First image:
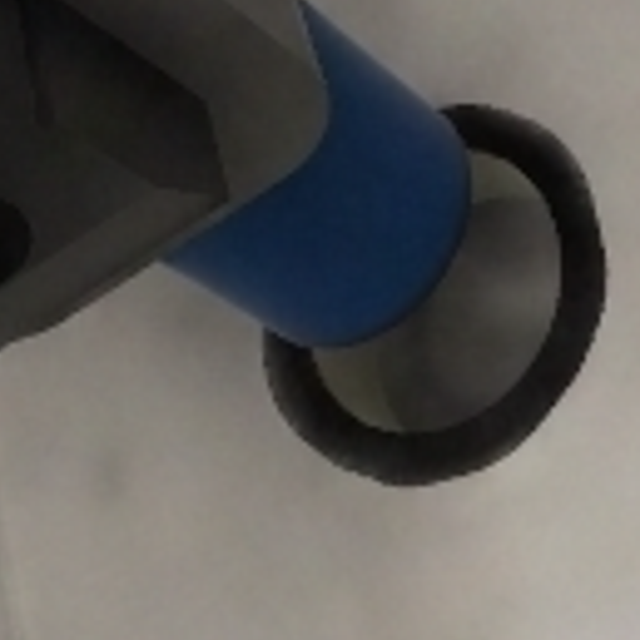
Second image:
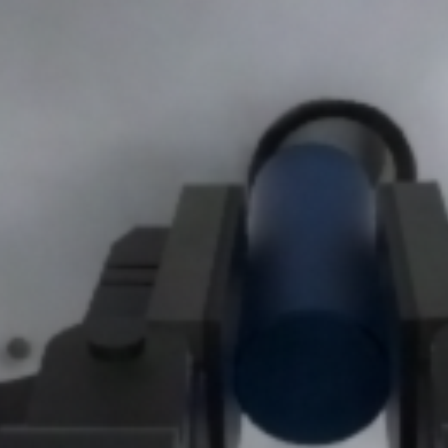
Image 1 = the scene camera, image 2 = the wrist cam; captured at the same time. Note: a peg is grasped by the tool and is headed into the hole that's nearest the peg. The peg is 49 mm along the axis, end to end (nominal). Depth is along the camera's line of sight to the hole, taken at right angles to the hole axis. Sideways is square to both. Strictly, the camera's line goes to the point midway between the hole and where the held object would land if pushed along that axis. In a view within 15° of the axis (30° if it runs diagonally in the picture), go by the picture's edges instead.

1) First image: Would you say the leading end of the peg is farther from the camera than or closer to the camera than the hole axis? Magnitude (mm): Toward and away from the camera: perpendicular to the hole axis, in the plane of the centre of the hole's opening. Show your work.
The first image: leading end at (359, 222), hole at (426, 284)
The second image: leading end at (311, 197), hole at (332, 179)
Let g be the gap along the axis, d the offset away from the first image's camera, and s the offset downward in the first image
s ≈ -1.0 mm
In the first image it looks 5.1 mm out along the axis: 0.56 g + 0.83 d + 0.01 s = 5.1
In the second image it looks -3.3 mm across the axis (right is positive): -0.97 d + 0.25 s = -3.3
Solving: g = 4.5 mm, d = 3.1 mm
Answer: farther, 3.1 mm
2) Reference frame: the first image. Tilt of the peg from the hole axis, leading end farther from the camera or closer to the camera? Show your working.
If it were straight, the peg would be seen about 37° from end-on
It's seen about 43° from end-on
Its tail end leans 43 - 37 = 6° farther from the camera, so its leading end points closer to the camera
Answer: closer
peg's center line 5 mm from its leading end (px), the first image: (309, 186)
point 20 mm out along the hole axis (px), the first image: (232, 164)
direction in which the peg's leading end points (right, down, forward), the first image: [0.57, 0.49, 0.66]
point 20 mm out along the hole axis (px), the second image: (352, 234)
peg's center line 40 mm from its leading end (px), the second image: (312, 339)
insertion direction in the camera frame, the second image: [-0.09, -0.17, 0.98]
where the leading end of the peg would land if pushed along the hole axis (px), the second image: (308, 186)
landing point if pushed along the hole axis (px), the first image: (397, 246)
